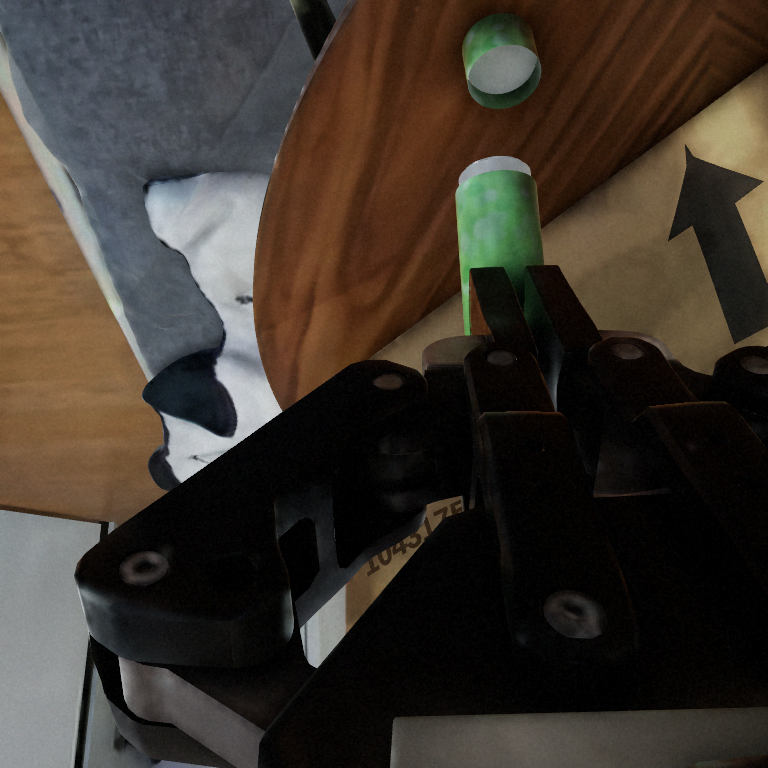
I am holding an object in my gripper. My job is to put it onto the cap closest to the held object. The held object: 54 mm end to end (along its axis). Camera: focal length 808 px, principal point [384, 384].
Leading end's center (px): [494, 172]
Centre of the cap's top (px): [501, 66]
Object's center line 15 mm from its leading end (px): [499, 233]
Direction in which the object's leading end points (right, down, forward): [-0.05, -0.96, 0.27]
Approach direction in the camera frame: [-0.06, -0.84, 0.54]
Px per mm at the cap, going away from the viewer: 3.4
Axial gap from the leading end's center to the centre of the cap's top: 36.1 mm
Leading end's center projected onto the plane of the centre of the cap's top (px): [475, 71]
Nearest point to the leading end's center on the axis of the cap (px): [523, 167]
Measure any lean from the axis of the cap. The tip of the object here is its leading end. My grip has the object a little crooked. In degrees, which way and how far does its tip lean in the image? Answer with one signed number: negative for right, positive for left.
-5.1°
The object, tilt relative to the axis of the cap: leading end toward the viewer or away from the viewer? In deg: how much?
16.0 degrees toward
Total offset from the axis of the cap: 6.7 mm
